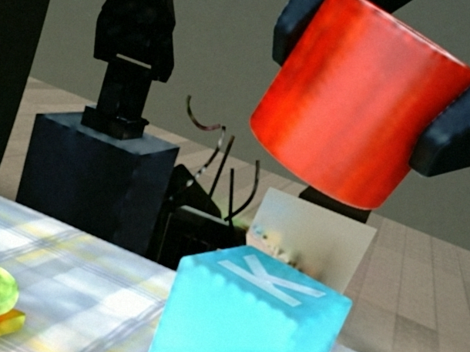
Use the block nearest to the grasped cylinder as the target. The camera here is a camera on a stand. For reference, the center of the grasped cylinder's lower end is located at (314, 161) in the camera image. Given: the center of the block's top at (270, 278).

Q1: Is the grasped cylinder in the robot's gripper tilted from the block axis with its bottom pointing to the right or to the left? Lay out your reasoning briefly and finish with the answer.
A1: Bottom at (314, 161)
20 mm back along its center line: (379, 72)
If it were straight, that would be at (355, 60)
The difference has a component of 26.2 px to the right
At about 5.58 px/mm, that's 26.2 / 5.58 = 4.7 mm
Its upper end leans asin(4.7 / 20) = 14° that way, so its bottom points to the left
Final answer: Left
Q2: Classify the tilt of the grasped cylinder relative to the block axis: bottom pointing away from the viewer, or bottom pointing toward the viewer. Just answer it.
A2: Away
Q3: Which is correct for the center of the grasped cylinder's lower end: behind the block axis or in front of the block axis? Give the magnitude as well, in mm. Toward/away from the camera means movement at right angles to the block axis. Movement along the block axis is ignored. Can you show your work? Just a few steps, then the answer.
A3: Bottom at (314, 161), block at (270, 278)
Gap along the axis ≈ 26.9 mm
Pushed straight on, it lands at (265, 281)
Its miss has a component of 4.6 px toward the viewer
Scale that way ≈ 1.55 px/mm
Offset = 4.6 / 1.55 = 3.0 mm
Final answer: 3.0 mm in front
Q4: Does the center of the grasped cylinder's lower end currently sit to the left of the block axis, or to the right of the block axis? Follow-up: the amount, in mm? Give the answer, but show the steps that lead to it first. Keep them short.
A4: Bottom at (314, 161), block at (270, 278)
Gap along the axis ≈ 26.9 mm
Pushed straight on, it lands at (265, 281)
Its miss has a component of 3.8 px to the left
Scale that way ≈ 4.77 px/mm
Offset = 3.8 / 4.77 = 0.8 mm
Final answer: 0.8 mm left
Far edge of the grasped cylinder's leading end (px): (323, 145)
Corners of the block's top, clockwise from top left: (179, 255), (249, 243), (356, 300), (297, 326)
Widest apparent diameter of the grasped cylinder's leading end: 157 px
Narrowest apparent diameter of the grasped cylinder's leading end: 41 px
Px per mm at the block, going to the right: 4.7
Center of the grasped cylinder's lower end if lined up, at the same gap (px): (318, 161)
